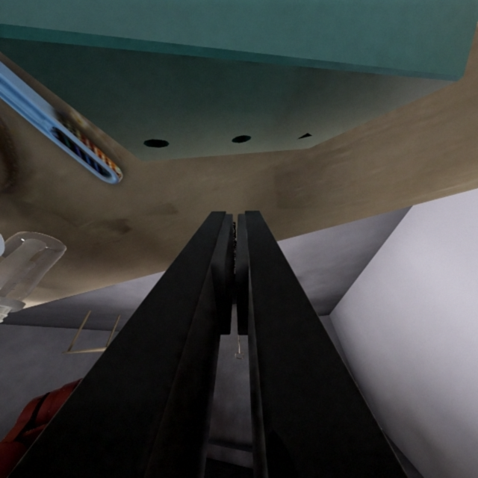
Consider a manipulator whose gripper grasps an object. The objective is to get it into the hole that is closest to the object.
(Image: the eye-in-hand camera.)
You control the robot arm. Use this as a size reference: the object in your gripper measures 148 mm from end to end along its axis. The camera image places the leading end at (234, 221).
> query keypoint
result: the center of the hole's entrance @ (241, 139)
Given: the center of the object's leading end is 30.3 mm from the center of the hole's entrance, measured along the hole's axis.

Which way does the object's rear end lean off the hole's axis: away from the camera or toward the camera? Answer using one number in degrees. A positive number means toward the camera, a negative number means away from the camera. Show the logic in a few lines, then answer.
If it were straight, the object would be seen about 101° from end-on
It's seen about 115° from end-on
Its rear end leans 115 - 101 = 14° away from the camera, so its leading end points toward the camera
So: -14
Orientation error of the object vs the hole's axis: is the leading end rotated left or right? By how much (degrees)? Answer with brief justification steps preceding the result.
Leading end at (234, 221)
50 mm back along its center line: (237, 295)
If it were straight, that would be at (248, 311)
The difference has a component of 10.3 px left
At about 1.7 px/mm, that's 10.3 / 1.7 = 6.1 mm
Its rear end leans asin(6.1 / 50) = 7° that way, so its leading end points right
So: right, 7°
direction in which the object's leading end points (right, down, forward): [-0.02, -0.85, -0.53]
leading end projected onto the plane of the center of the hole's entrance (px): (221, 142)
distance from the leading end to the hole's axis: 7.3 mm
